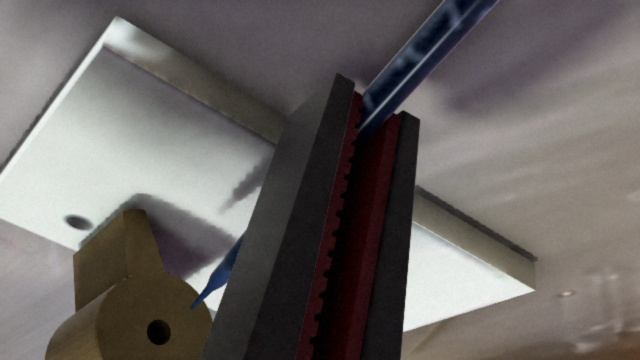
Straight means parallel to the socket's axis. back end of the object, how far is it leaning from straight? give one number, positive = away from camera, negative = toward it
+5°

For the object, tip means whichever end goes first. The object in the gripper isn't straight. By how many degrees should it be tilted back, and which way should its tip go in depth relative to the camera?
5°, tip away from the camera

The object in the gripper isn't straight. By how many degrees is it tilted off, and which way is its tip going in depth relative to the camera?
5°, tip toward the camera

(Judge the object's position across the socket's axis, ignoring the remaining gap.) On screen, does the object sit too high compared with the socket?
Yes

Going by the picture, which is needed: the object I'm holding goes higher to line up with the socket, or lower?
lower

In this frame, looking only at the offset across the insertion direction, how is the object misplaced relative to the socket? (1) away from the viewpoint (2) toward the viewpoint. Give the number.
1

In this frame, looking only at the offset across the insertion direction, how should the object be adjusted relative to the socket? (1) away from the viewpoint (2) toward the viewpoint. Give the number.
2

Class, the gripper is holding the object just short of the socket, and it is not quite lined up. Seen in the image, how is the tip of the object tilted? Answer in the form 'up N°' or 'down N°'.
down 12°
